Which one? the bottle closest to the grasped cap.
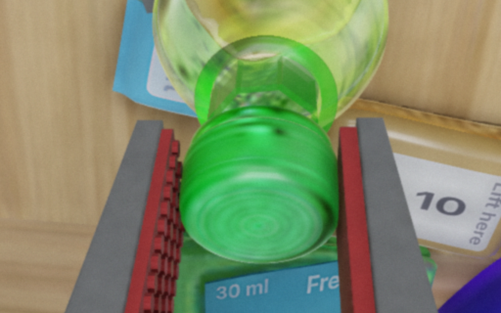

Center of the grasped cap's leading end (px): [260, 154]
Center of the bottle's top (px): [263, 134]
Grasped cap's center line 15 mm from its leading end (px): [259, 216]
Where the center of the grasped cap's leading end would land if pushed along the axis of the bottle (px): [262, 125]
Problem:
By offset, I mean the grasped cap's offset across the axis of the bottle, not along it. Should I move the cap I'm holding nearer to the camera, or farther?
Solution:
I should move it farther.
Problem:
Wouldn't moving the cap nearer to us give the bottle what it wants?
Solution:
No
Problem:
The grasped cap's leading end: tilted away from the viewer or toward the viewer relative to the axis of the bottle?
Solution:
Toward
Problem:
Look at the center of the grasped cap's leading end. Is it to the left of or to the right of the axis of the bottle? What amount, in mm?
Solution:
0 mm
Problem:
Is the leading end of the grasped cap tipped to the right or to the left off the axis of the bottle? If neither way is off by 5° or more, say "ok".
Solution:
ok
